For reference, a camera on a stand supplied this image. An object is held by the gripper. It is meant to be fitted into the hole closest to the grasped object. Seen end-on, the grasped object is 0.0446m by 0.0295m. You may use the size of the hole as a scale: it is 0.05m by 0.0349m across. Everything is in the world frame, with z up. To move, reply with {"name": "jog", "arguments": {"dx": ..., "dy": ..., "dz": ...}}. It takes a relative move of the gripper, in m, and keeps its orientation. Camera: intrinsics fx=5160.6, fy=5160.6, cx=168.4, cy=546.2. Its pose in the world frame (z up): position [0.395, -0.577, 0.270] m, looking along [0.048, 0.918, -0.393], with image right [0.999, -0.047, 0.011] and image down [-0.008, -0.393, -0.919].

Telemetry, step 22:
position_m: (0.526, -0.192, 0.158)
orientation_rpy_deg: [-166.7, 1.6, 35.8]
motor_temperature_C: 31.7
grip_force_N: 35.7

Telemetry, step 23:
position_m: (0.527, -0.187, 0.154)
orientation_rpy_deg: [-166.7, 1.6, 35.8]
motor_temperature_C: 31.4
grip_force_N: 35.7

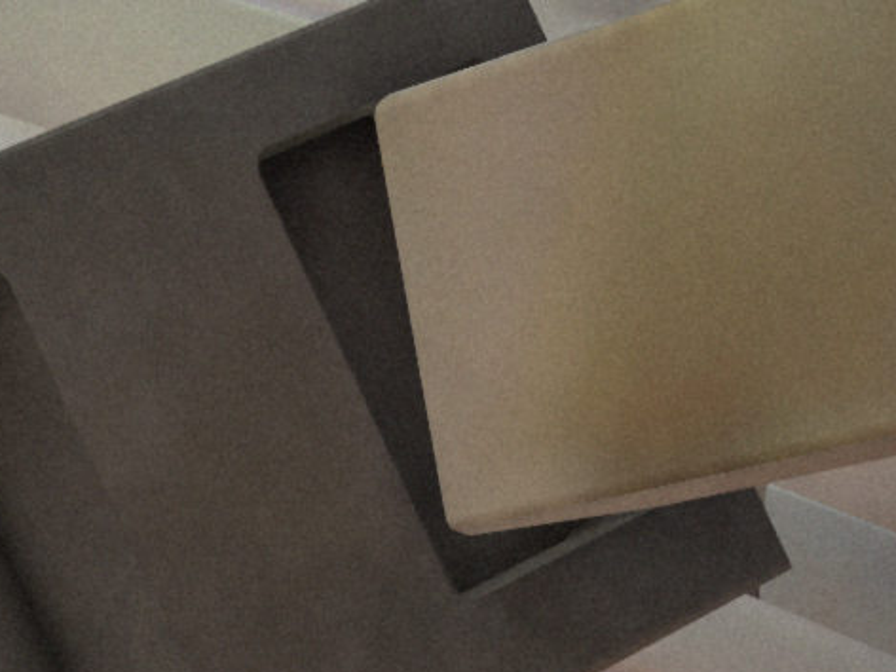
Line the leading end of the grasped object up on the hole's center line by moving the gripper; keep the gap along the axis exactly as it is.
{"name": "jog", "arguments": {"dx": -0.001, "dy": -0.001, "dz": 0.000}}

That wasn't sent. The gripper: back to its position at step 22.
{"name": "jog", "arguments": {"dx": -0.001, "dy": -0.005, "dz": 0.004}}
